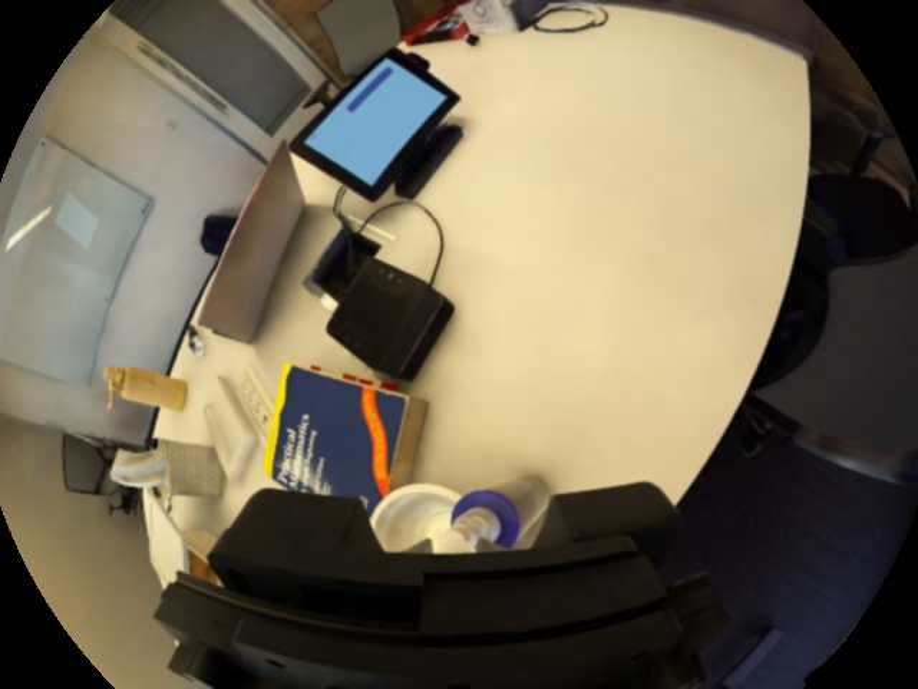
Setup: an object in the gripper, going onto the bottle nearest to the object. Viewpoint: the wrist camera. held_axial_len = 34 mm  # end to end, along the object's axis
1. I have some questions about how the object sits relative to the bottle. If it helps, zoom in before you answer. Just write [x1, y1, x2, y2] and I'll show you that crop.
[400, 480, 550, 630]
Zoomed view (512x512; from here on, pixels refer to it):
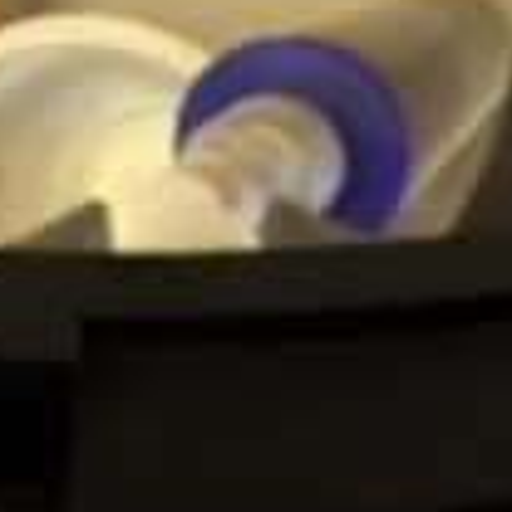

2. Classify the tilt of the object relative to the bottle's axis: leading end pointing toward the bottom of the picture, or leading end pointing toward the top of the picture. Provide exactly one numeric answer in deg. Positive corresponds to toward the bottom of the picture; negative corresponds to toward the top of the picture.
9

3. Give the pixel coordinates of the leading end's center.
[189, 269]

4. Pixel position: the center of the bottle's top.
[178, 219]

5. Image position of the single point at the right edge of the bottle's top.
[227, 225]

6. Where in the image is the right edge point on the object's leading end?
[265, 273]

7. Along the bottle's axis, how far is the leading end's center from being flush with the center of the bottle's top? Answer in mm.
17.5 mm

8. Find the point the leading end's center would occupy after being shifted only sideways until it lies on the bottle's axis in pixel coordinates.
[129, 247]

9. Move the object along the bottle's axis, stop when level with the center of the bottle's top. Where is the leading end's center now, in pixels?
[235, 238]
